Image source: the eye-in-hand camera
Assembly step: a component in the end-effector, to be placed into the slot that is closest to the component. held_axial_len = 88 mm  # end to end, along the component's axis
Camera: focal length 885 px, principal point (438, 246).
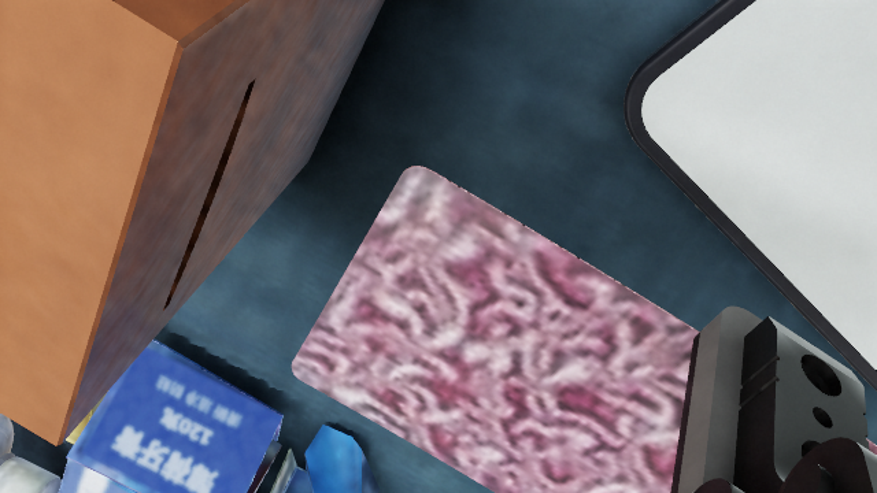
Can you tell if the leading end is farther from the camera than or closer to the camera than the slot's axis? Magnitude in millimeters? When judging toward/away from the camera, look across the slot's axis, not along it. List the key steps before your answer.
Leading end at (342, 276), slot at (207, 205)
Gap along the axis ≈ 27.7 mm
Pushed straight in, it lands at (199, 189)
Its miss has a component of 14.8 px closer to the camera
Scale that way ≈ 1.24 px/mm
Offset = 14.8 / 1.24 = 11.9 mm
So: 11.9 mm closer
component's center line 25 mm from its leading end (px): (469, 353)
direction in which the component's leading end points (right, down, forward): [-0.85, -0.52, -0.05]
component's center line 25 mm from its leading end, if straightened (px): (468, 354)
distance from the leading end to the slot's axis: 12.0 mm
